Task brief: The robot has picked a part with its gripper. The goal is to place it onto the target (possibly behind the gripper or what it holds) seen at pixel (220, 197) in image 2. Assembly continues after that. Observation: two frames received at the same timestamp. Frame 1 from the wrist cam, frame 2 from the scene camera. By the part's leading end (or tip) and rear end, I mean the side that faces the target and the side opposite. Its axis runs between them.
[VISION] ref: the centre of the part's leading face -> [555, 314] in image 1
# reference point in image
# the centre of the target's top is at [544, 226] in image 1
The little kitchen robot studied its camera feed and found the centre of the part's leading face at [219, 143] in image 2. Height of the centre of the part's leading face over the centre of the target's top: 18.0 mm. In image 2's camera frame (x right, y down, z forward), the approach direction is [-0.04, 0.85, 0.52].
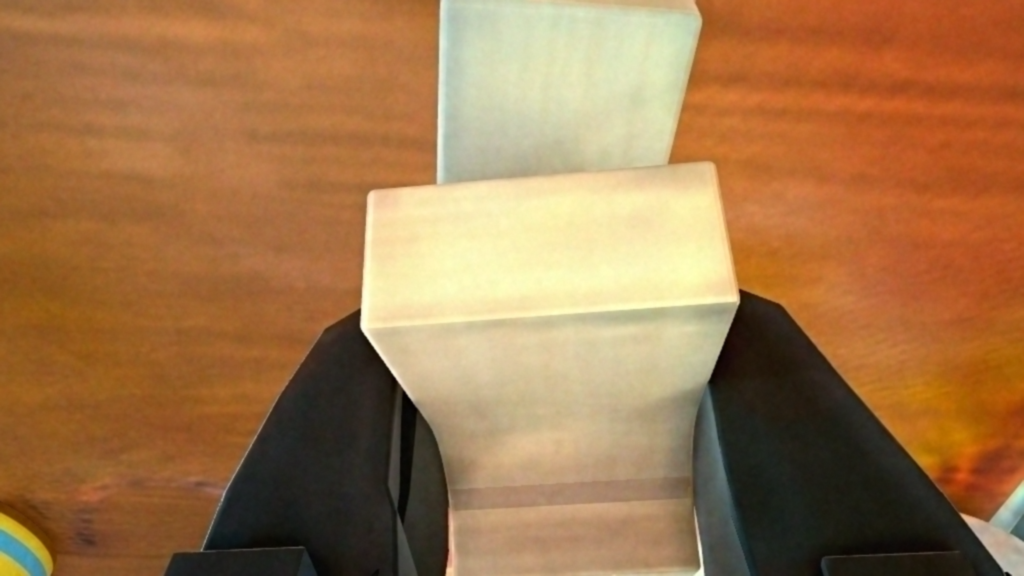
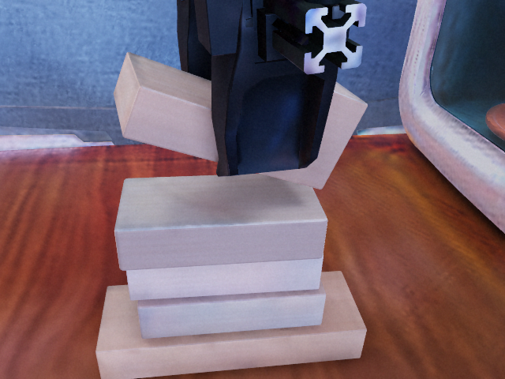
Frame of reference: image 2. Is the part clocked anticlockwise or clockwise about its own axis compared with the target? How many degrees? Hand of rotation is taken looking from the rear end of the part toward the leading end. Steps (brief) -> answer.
Across its leading end, its midline runs from [116, 114] to [302, 167]
Matched to the target, that would run from [117, 107] to [308, 175]
So it's rolled about 11° anticlockwise
=> Anticlockwise, 11°
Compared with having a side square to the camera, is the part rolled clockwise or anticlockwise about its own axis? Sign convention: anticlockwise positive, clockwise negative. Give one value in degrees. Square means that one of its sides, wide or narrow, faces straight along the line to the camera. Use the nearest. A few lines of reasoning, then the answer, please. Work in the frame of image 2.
Across its leading end, its midline runs from [116, 114] to [302, 167]
Square to the camera, that would run from [122, 100] to [311, 184]
So it's rolled about 24° anticlockwise
=> +24
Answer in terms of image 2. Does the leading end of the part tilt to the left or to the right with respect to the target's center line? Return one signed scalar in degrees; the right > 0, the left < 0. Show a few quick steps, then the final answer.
Leading end at [219, 143]
10 mm back along its center line: [232, 112]
If it were straight, that would be at [219, 111]
The difference has a component of 13.5 px to the right
At about 3.56 px/mm, that's 13.5 / 3.56 = 3.8 mm
Its rear end leans asin(3.8 / 10) = 22° that way, so its leading end points to the left
=> -22
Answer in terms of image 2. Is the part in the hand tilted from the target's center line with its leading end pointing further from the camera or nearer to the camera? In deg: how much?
Nearer, 6°
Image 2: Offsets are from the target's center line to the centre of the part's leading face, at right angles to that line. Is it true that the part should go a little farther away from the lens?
No
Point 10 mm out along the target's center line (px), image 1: [546, 273]
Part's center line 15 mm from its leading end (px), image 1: [563, 439]
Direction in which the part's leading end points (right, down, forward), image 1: [-0.03, -0.90, 0.44]
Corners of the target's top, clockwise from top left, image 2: [122, 176], [306, 169], [330, 220], [112, 231]
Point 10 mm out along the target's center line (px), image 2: [220, 168]
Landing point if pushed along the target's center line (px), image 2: [219, 195]
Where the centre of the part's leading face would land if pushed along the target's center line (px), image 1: [550, 225]
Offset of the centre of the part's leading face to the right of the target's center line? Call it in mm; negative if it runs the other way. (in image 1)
+0.8
